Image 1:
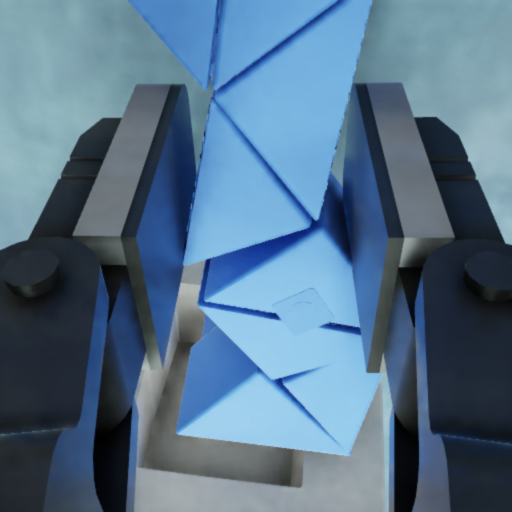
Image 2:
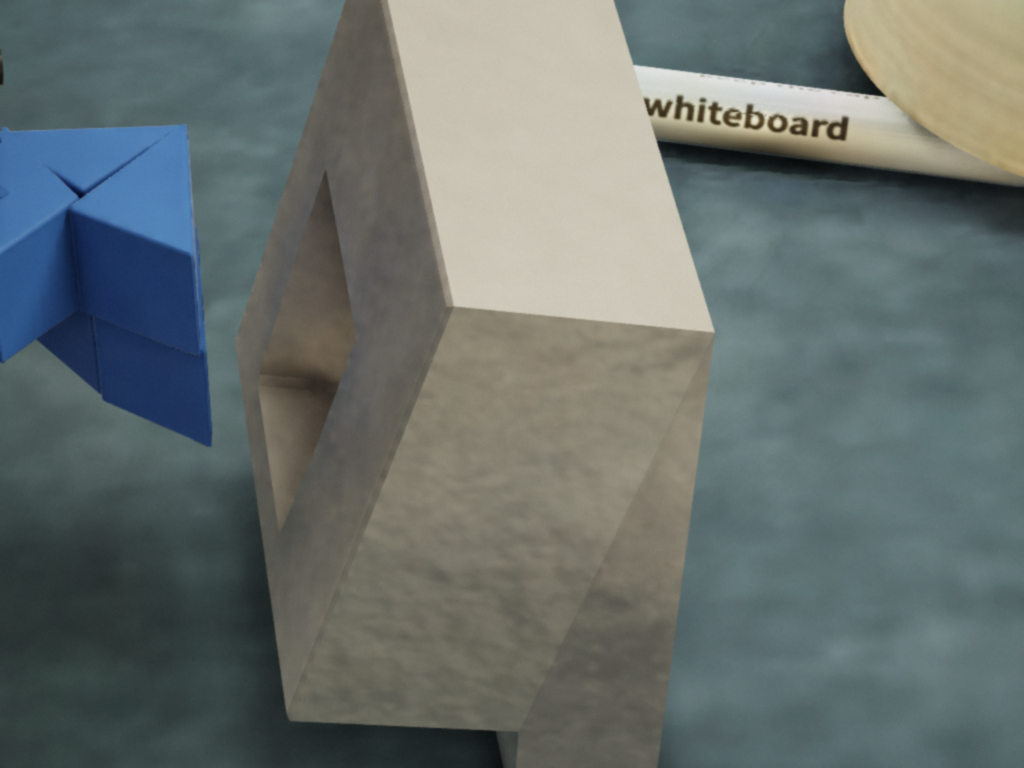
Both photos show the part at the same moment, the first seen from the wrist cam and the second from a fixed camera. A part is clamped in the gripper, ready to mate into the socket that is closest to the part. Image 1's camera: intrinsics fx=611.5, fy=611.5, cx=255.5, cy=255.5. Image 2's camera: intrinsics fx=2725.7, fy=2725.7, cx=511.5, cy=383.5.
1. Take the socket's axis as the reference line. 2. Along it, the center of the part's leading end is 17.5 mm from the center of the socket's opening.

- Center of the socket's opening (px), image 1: [226, 373]
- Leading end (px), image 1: [271, 361]
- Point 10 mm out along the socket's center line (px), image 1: [227, 353]
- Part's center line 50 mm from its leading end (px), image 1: [307, 156]
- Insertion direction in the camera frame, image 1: [-0.06, 0.62, 0.78]
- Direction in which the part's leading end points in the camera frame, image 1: [-0.11, 0.80, 0.59]
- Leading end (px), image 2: [203, 286]
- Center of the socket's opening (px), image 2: [303, 357]
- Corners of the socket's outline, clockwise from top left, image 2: [325, 167], [356, 336], [280, 543], [256, 374]
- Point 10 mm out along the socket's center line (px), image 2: [246, 351]
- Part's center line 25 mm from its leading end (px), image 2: [54, 297]
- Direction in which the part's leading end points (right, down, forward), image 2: [0.99, -0.08, 0.12]
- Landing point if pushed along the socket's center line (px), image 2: [302, 296]
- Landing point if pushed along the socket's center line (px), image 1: [265, 396]
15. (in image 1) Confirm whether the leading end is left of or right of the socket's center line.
Right
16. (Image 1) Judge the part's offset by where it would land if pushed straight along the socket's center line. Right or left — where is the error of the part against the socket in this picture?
Right
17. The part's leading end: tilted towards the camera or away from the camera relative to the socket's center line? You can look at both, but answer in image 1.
Towards
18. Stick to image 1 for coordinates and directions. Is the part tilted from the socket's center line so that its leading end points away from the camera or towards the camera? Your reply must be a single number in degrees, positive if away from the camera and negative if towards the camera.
-15
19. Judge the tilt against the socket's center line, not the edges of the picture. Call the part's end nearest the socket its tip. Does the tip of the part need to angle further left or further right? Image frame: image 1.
Further right
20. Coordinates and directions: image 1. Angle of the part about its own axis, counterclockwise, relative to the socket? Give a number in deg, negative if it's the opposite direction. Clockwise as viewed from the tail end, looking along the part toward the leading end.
2
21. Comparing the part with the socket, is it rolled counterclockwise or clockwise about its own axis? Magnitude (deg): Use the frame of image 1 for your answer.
Counterclockwise, 2°
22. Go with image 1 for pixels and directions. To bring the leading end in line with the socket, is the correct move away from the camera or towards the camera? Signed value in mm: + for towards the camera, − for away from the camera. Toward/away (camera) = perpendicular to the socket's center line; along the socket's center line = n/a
-5
